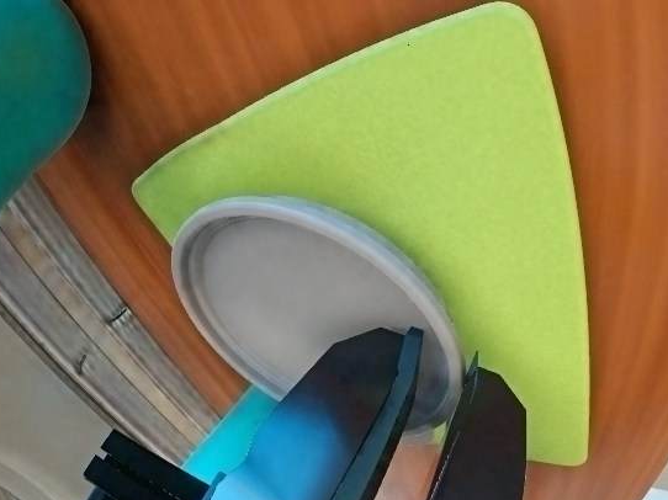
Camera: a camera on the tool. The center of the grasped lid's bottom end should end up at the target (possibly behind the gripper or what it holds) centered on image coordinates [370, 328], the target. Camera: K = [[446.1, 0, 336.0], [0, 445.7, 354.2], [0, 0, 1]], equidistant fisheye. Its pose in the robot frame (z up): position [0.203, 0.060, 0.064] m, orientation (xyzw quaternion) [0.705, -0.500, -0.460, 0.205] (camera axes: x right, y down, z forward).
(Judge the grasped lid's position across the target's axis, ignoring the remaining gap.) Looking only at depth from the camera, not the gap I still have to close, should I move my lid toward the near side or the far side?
Toward the far side.

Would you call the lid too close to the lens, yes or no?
Yes

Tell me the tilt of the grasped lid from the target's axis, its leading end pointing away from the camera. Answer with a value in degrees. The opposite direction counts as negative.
1

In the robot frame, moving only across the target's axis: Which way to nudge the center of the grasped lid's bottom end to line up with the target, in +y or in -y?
-y

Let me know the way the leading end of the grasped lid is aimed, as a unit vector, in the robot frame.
[-0.02, 0.00, -1.00]

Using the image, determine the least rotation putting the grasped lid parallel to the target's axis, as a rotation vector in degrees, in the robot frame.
[0, -1, 0]

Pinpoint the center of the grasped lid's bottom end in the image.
(317, 320)

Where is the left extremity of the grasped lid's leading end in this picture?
(198, 249)

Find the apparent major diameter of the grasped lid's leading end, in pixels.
292 px

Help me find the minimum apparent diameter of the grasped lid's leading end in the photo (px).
169 px

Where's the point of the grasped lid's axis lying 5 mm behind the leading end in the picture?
(305, 337)

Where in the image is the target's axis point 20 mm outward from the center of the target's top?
(330, 398)

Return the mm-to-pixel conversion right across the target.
4.4

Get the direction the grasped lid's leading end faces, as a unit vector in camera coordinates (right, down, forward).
[0.44, -0.74, 0.51]

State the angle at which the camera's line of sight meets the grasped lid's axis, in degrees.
57°

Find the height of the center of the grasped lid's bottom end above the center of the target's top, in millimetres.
9 mm

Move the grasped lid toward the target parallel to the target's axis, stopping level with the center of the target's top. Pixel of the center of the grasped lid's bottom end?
(336, 290)

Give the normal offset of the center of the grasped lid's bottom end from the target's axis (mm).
12 mm
